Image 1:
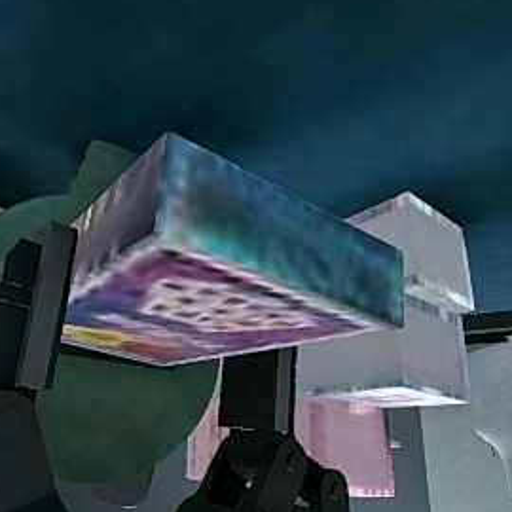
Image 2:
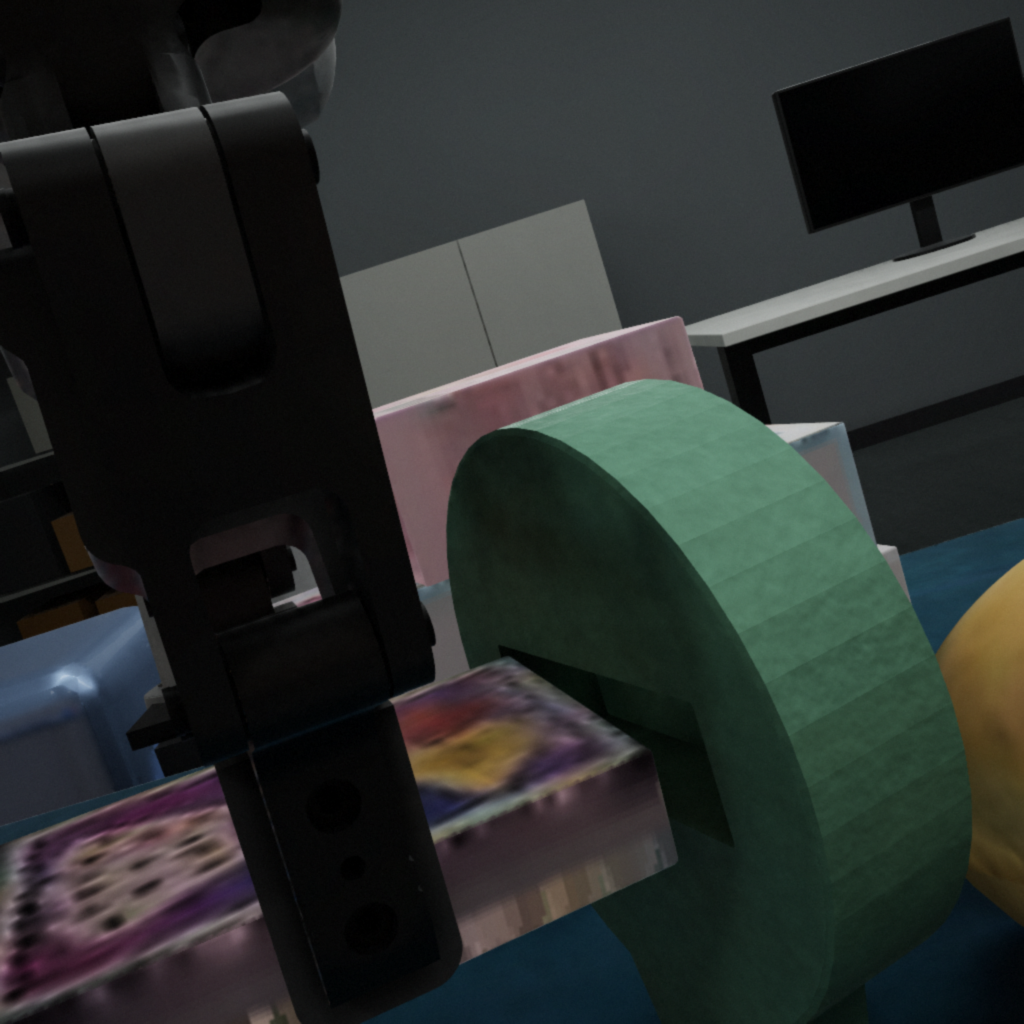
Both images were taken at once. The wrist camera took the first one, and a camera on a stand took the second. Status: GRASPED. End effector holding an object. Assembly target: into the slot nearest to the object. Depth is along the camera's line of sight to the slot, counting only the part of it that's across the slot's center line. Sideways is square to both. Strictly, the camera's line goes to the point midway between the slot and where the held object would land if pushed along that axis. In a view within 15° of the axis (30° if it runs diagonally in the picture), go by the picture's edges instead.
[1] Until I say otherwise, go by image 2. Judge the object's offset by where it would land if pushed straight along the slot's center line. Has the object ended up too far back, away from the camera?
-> No

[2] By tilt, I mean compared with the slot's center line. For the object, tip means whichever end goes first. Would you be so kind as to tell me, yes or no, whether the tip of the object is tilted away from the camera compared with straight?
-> No

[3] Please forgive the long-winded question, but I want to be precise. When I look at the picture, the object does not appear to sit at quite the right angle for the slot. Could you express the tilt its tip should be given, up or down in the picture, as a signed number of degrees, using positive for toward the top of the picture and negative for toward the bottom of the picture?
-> +5°

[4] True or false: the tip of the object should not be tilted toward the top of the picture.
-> False
